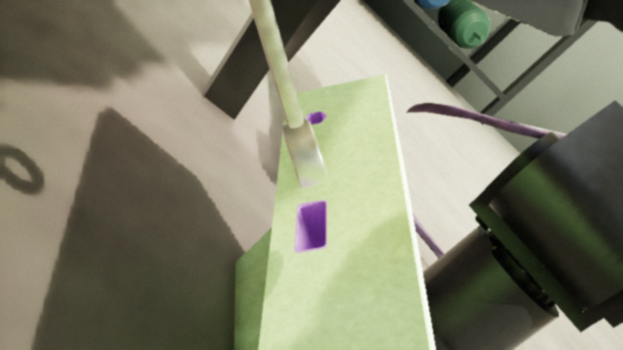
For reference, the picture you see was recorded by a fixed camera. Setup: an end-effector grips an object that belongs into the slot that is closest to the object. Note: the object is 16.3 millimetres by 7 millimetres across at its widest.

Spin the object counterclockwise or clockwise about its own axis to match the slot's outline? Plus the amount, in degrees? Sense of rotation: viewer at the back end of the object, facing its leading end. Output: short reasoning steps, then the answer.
Across its leading end, its midline runs from (298, 182) to (324, 173)
Matched to the slot, that would run from (298, 180) to (325, 176)
So it's rolled about 14° counterclockwise
Answer: clockwise, 14°
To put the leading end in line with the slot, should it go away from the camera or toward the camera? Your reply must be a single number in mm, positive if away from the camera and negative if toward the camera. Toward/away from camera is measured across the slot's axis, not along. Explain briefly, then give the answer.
Leading end at (311, 178), slot at (311, 225)
Gap along the axis ≈ 10.2 mm
Pushed straight in, it lands at (321, 207)
Its miss has a component of 13.5 px away from the camera
Scale that way ≈ 2.5 px/mm
Offset = 13.5 / 2.5 = 5.4 mm
Answer: -5.4
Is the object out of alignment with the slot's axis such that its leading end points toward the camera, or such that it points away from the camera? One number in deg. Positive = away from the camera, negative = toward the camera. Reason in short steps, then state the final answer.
If it were straight, the object would be seen about 53° from end-on
It's seen about 51° from end-on
Its back end leans 53 - 51 = 2° toward the camera, so its leading end points away from the camera
Answer: 2
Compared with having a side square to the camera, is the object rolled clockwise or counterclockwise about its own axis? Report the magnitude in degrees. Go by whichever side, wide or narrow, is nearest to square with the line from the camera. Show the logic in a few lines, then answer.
Across its leading end, its midline runs from (298, 182) to (324, 173)
Square to the camera, that would run from (298, 182) to (324, 174)
So it's rolled about 2° counterclockwise
Answer: counterclockwise, 2°
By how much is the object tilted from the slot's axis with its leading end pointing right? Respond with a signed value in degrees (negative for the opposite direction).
-1
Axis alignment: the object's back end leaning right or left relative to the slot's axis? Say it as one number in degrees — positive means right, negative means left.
1
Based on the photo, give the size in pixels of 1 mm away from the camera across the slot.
2.6
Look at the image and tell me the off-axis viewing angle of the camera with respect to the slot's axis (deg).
49°
